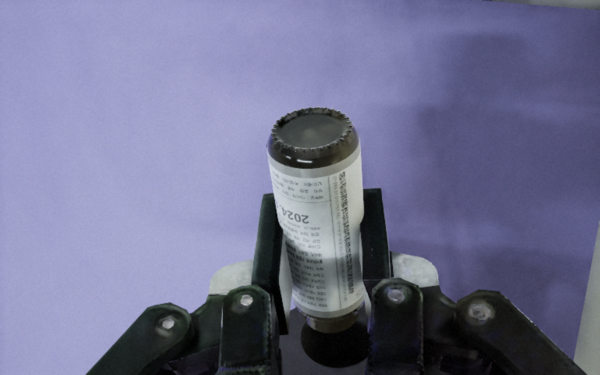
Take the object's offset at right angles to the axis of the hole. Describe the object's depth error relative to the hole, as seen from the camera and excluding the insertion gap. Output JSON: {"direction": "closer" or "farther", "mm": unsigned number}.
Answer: {"direction": "closer", "mm": 9.4}
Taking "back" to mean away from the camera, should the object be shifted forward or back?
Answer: back
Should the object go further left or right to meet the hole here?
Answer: right
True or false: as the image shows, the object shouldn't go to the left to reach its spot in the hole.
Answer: True
